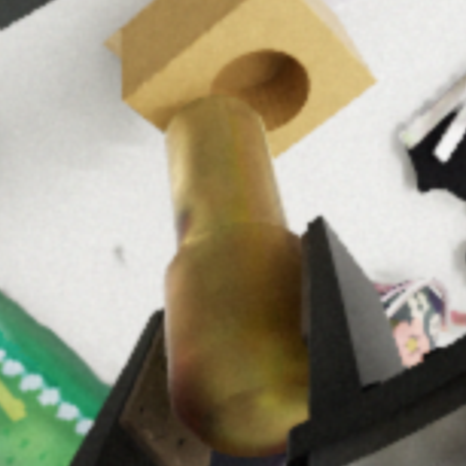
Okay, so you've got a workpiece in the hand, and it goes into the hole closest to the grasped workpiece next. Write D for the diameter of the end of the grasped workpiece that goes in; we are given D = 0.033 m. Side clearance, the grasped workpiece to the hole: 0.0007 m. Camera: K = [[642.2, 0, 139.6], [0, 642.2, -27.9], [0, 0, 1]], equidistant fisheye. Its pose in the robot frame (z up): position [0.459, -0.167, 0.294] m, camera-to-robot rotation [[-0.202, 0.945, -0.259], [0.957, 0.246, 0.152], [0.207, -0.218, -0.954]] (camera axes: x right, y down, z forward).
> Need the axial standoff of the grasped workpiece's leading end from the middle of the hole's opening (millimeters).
5.5 mm
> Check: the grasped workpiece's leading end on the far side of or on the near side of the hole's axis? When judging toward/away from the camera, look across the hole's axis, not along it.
far side
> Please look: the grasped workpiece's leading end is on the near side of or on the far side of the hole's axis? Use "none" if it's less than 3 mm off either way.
far side
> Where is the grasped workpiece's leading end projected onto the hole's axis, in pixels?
(263, 103)
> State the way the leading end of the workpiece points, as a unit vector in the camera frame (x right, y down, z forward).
[0.02, -0.25, 0.97]
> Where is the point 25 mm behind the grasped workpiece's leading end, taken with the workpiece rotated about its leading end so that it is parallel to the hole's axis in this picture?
(225, 188)
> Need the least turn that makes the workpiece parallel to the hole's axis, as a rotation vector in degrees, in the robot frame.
[-5, 9, 4]
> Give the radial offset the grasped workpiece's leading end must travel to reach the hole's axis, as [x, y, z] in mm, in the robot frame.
[-13.1, 10.8, 10.4]
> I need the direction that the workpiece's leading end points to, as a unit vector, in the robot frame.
[-0.49, 0.10, -0.86]
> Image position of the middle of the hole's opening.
(259, 93)
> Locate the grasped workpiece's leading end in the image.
(214, 136)
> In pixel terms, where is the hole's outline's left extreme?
(209, 107)
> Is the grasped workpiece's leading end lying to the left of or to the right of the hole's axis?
left
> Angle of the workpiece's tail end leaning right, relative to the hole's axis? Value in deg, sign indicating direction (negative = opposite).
0
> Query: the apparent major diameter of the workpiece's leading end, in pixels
97 px
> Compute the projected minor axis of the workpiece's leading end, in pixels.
83 px
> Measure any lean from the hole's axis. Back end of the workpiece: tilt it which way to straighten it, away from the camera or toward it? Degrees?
Away from the camera, 11°
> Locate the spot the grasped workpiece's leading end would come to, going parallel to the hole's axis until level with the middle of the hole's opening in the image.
(212, 126)
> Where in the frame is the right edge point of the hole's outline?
(309, 79)
